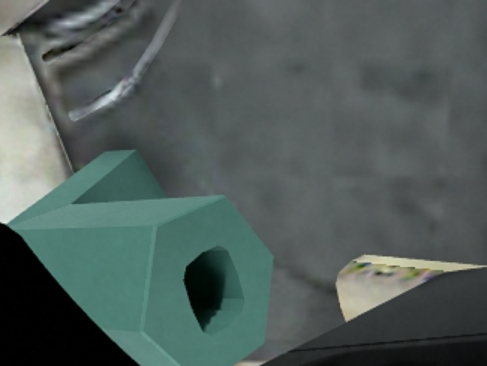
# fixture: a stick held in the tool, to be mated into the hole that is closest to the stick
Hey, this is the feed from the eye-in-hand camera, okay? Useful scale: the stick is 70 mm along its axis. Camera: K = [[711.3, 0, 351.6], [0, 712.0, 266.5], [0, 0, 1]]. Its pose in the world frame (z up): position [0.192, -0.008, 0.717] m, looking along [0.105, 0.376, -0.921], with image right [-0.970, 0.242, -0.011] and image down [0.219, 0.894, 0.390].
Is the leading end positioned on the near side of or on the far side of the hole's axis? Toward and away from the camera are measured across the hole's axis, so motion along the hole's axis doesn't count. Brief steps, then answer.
Leading end at [353, 292], hole at [215, 290]
Gap along the axis ≈ 21.3 mm
Pushed straight in, it lands at [248, 288]
Its miss has a component of 33.1 px to the far side
Scale that way ≈ 4.27 px/mm
Offset = 33.1 / 4.27 = 7.8 mm
Answer: far side
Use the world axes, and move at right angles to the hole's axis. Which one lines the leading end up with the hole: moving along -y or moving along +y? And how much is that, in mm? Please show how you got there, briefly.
Move toward the bottom of the picture ≈ 0.5 mm, along [0.25, 0.87, 0.43]
Move to the far side ≈ -7.8 mm, along [-0.44, 0.49, -0.75]
y: 0.5 × 0.87 + -7.8 × 0.49 = -3.4 mm
Answer: 3.4 mm -y
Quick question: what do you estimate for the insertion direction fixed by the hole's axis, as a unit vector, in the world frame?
[0.86, 0.00, -0.51]
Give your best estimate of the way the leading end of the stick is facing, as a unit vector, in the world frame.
[0.76, 0.00, -0.65]
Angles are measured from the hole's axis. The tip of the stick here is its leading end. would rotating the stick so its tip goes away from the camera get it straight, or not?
no
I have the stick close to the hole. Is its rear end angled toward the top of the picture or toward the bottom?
Bottom
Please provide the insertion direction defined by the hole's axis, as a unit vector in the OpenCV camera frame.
[-0.83, -0.01, 0.56]
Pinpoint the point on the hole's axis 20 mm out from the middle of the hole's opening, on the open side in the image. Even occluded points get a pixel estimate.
[315, 294]
